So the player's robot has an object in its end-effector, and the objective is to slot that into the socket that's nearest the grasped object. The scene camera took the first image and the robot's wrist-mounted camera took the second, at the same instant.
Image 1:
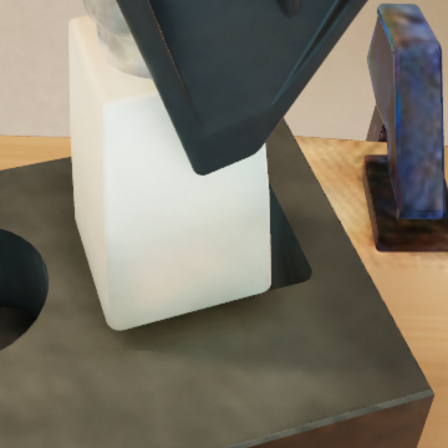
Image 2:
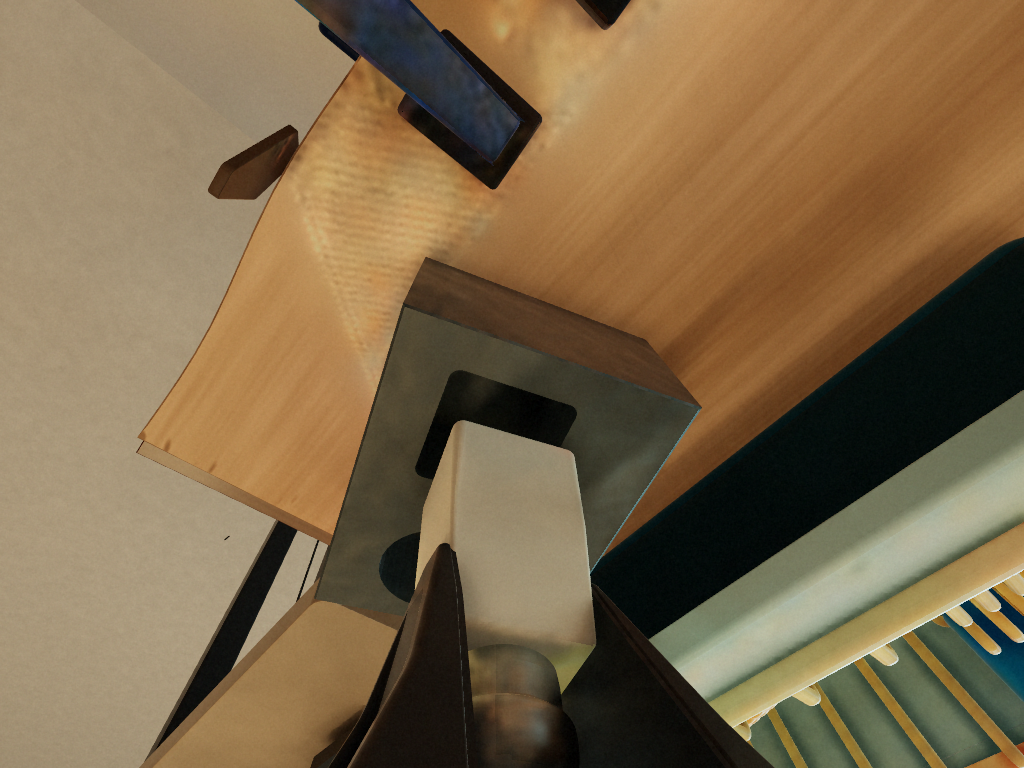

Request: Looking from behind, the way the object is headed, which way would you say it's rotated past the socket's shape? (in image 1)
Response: Counterclockwise.
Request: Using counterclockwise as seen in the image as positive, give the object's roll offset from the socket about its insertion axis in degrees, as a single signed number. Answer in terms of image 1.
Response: 2
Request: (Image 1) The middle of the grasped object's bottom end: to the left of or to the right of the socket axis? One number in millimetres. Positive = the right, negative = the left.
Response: -9.0
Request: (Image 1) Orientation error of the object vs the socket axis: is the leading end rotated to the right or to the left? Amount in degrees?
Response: 1° right
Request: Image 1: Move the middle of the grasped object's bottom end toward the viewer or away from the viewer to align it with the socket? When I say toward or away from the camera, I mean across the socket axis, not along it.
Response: Away
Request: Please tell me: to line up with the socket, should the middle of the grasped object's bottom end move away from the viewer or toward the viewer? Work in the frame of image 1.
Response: Away
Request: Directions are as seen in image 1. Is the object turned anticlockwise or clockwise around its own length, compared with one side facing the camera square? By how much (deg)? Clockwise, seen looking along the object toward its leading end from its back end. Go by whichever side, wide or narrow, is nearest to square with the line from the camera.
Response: 14° anticlockwise
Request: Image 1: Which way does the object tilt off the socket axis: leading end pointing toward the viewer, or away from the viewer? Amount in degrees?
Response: 1° toward
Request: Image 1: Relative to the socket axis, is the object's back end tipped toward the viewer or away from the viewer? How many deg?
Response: 1° away
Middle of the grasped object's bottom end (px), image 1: (170, 251)
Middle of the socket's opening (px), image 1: (210, 235)
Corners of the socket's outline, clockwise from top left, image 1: (112, 195), (260, 164), (316, 279), (150, 319)
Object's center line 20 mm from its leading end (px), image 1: (167, 186)
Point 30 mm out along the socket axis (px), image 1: (211, 139)
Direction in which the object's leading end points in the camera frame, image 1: [-0.01, 0.74, 0.67]
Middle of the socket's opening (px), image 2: (494, 442)
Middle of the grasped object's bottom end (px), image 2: (496, 481)
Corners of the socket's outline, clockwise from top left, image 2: (452, 366), (580, 408), (528, 505), (412, 474)
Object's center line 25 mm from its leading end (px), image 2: (497, 548)
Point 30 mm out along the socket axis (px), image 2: (497, 518)
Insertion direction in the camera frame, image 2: [-0.06, -0.47, 0.88]
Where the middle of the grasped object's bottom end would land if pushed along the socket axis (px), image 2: (496, 474)
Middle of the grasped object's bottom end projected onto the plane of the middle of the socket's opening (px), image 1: (170, 261)
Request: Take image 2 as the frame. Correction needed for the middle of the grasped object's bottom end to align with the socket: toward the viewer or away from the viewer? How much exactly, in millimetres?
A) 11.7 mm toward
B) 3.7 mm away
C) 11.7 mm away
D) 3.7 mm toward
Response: A
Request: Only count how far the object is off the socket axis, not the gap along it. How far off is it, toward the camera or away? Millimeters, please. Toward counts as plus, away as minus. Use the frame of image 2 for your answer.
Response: -11.7 mm
